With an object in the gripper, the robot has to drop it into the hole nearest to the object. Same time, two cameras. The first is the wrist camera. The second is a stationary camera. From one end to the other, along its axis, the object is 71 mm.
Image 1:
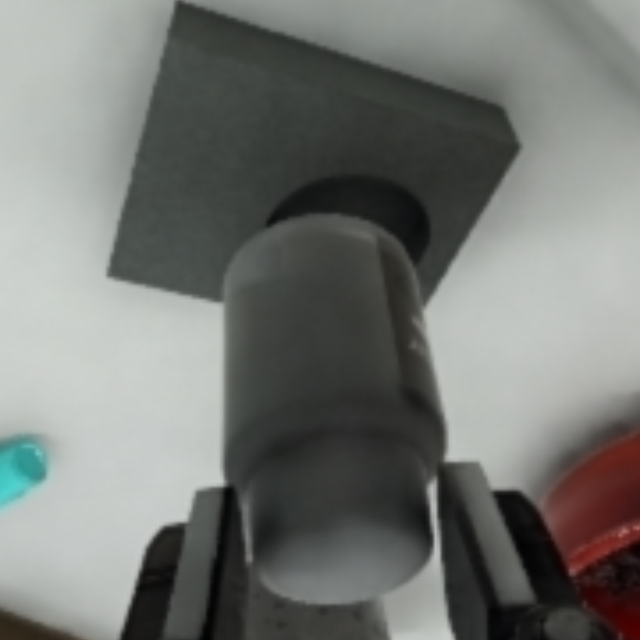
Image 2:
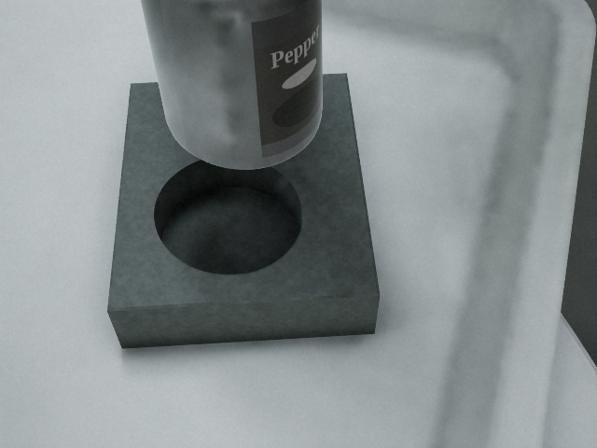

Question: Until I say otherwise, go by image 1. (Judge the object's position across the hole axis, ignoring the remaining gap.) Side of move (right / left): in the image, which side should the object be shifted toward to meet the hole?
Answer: Right

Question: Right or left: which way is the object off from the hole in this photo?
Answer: It's off to the left.

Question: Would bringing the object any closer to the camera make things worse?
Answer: Yes

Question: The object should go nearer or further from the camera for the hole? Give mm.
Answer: Further, 10.8 mm.
